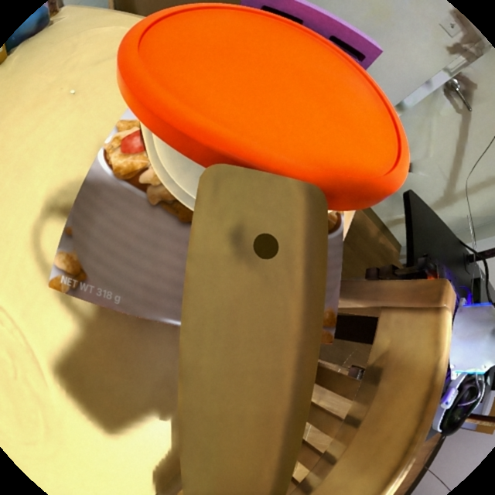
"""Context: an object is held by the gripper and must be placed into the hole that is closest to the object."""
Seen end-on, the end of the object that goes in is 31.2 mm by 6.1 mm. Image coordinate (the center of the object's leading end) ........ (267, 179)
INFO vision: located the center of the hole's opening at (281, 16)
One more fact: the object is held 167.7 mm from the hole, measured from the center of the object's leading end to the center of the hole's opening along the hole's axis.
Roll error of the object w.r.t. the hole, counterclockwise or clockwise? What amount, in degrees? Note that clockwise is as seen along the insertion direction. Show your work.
Across its leading end, its midline runs from (206, 167) to (320, 192)
Matched to the hole, that would run from (206, 165) to (318, 193)
So it's rolled about 4° counterclockwise
Answer: Counterclockwise, 4°
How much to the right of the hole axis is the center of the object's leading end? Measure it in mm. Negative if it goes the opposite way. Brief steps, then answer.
Leading end at (267, 179), hole at (281, 16)
Gap along the axis ≈ 167.7 mm
Pushed straight in, it lands at (298, 19)
Its miss has a component of 17.3 px right
Scale that way ≈ 1.31 px/mm
Offset = 17.3 / 1.31 = 13.2 mm
Answer: 13.2
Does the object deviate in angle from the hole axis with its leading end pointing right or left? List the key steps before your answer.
Leading end at (267, 179)
50 mm back along its center line: (249, 399)
If it were straight, that would be at (220, 399)
The difference has a component of 29.2 px right
At about 4.87 px/mm, that's 29.2 / 4.87 = 6.0 mm
Its rear end leans asin(6.0 / 50) = 7° that way, so its leading end points left
Answer: Left
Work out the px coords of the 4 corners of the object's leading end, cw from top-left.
(207, 160), (325, 187), (314, 196), (205, 174)
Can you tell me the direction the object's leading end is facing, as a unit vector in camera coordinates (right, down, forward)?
[0.09, -0.97, 0.25]
